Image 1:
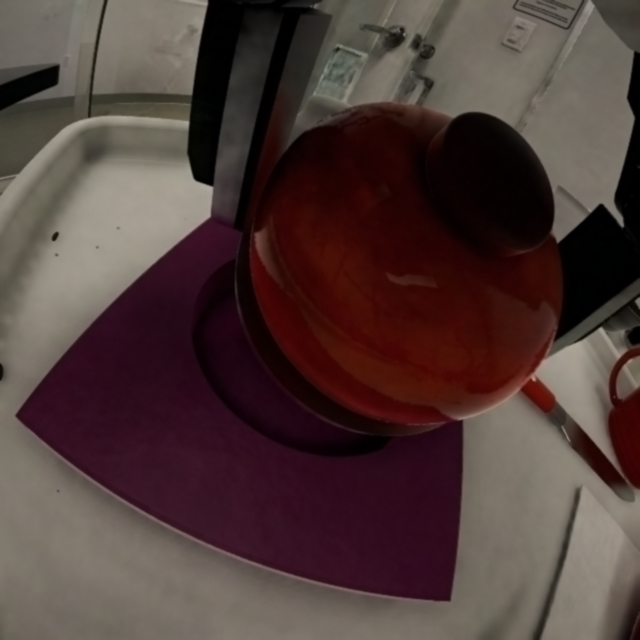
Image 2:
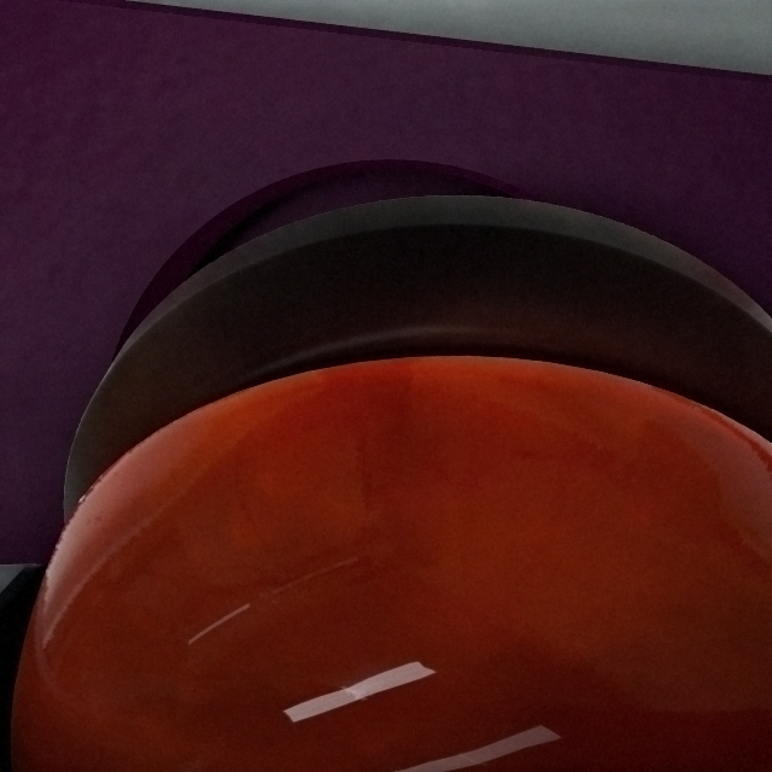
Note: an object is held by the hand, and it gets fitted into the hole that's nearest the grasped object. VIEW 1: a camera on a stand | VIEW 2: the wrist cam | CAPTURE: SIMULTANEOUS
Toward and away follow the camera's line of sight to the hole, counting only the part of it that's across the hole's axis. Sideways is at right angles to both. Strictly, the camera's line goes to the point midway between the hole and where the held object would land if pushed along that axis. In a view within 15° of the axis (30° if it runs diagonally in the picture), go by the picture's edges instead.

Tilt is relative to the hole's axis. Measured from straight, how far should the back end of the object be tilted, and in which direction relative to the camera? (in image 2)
24.8°, toward the camera
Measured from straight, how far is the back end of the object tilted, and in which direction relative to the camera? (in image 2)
24.8°, away from the camera
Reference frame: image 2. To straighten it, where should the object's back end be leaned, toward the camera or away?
It should be leaned toward the camera.
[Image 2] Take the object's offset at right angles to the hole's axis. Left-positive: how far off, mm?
-7 mm
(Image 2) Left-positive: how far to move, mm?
7 mm
